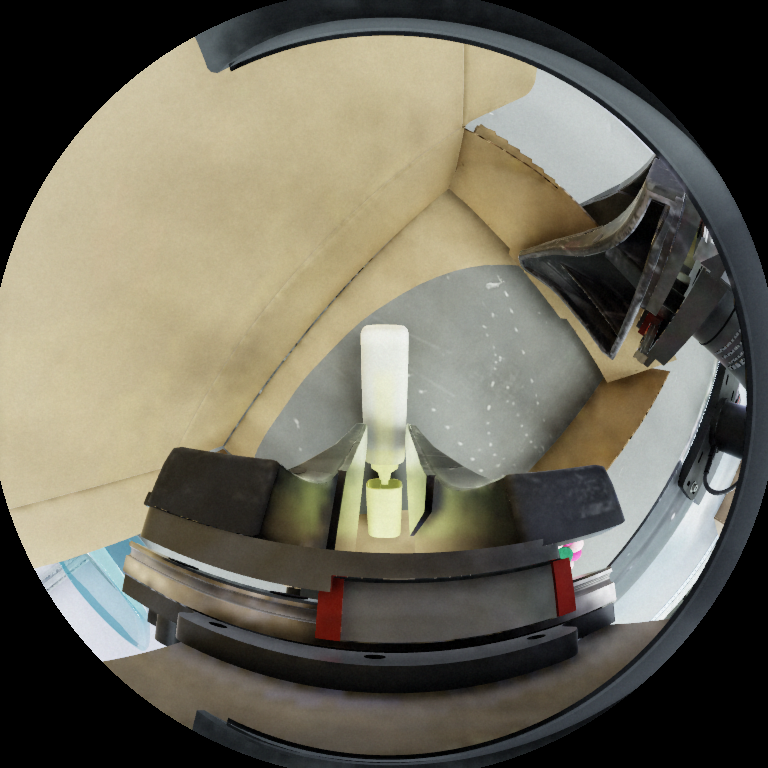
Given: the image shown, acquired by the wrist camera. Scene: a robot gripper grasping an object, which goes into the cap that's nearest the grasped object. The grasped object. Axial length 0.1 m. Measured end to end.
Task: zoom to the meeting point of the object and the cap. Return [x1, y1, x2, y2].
[330, 430, 430, 530]
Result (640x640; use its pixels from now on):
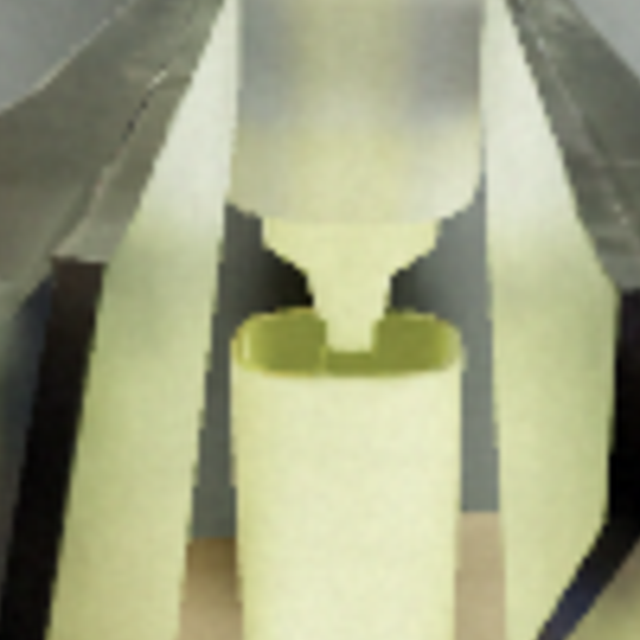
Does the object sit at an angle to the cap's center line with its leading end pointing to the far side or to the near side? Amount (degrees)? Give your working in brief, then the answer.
If it were straight, the object would be seen about 62° from end-on
It's seen about 46° from end-on
Its rear end leans 62 - 46 = 16° to the near side, so its leading end points to the far side
Answer: Far side, 16 degrees
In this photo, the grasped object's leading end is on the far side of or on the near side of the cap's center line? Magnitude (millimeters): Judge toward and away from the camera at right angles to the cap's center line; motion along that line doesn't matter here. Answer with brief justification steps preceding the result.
Leading end at (349, 345), cap at (346, 343)
Gap along the axis ≈ 1.7 mm
Pushed straight in, it lands at (349, 360)
Its miss has a component of 16.3 px to the near side
Scale that way ≈ 4.59 px/mm
Offset = 16.3 / 4.59 = 3.6 mm
Answer: Near side, 3.6 mm
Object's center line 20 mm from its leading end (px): (349, 195)
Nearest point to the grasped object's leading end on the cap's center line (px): (346, 329)
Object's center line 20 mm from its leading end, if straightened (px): (348, 165)
